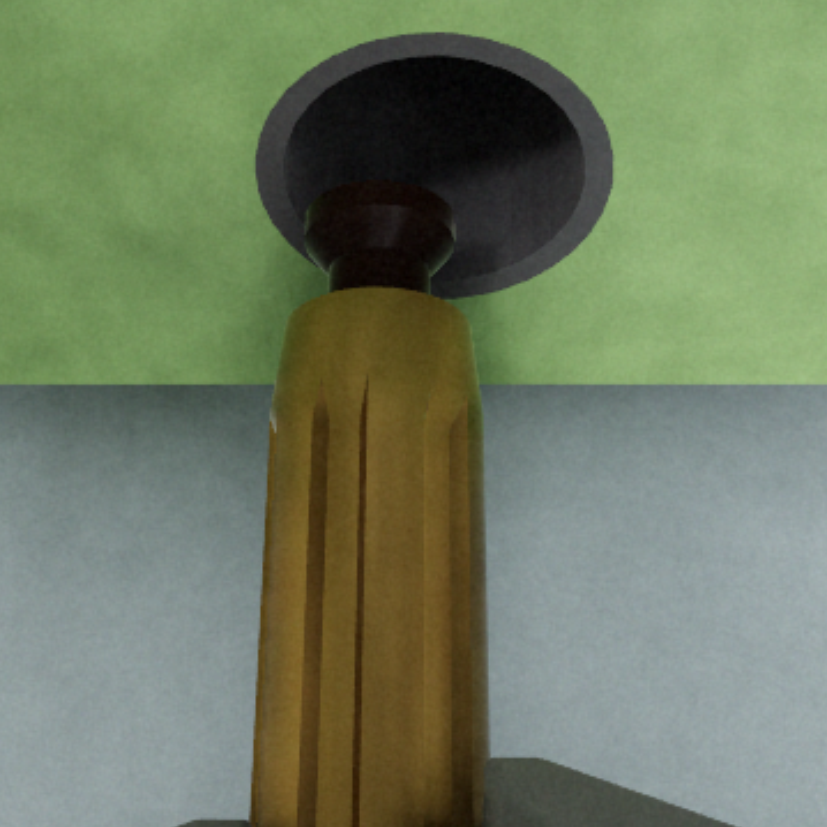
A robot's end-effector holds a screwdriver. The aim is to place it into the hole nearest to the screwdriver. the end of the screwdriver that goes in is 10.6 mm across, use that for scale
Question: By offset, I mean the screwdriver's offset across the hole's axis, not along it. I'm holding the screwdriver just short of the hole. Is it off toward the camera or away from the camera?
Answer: It's off away from the camera.
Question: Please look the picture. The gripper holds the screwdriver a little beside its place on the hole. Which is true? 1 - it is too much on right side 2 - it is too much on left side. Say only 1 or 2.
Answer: 2
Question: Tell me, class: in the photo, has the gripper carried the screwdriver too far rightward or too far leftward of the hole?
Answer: It has carried it too far leftward.
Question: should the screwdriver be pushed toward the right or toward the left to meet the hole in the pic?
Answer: toward the right
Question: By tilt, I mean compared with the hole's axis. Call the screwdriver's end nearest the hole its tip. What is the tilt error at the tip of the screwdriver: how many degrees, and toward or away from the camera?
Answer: 15° toward the camera
